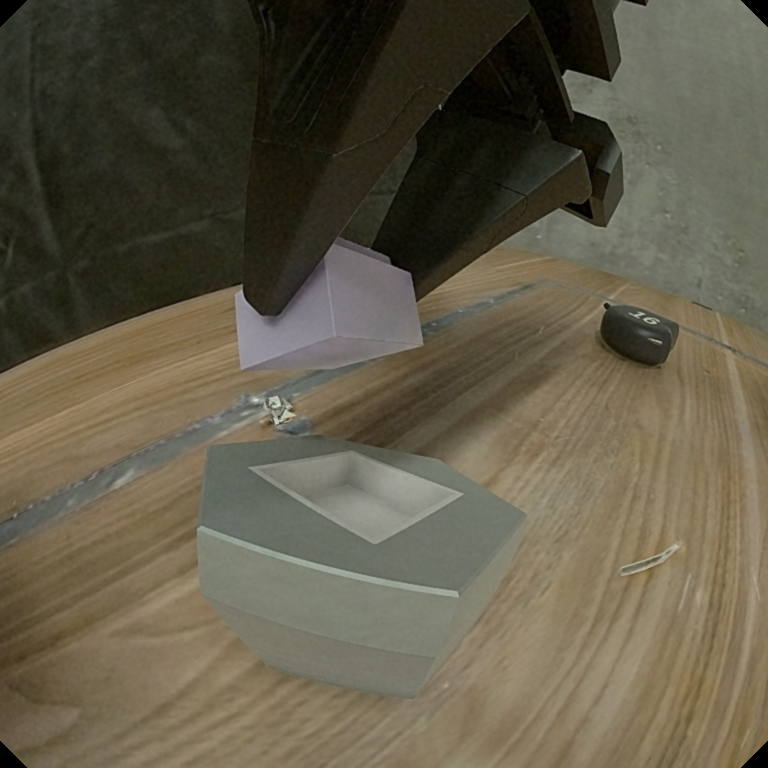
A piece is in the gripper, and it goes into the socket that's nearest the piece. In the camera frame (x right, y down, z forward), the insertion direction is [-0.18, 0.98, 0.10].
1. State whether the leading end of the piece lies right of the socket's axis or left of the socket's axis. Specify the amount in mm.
11.2 mm left
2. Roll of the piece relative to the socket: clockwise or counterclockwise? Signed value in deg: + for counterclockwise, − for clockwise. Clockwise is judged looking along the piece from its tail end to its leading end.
-0.1
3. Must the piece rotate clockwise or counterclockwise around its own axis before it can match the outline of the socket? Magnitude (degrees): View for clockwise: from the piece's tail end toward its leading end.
0.1° counterclockwise
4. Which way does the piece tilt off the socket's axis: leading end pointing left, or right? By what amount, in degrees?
18.3° right
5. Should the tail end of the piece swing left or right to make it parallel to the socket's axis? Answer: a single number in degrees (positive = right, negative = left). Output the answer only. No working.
18.3
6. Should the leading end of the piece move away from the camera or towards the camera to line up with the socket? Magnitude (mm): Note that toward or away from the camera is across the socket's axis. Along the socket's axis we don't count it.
4.8 mm towards
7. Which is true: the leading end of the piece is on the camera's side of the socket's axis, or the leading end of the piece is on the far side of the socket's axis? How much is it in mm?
4.8 mm to the far side
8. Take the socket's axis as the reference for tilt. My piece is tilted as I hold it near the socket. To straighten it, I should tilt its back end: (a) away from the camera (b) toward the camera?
b
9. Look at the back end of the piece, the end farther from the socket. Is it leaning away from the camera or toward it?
Away
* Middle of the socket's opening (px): (360, 484)
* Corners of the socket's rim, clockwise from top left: (258, 469), (352, 452), (455, 493), (373, 536)
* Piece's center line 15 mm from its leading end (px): (325, 297)
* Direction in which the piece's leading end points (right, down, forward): [0.15, 0.99, -0.06]
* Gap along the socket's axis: 28.0 mm
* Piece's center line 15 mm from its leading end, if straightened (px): (344, 294)
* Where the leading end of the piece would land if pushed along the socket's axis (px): (315, 469)
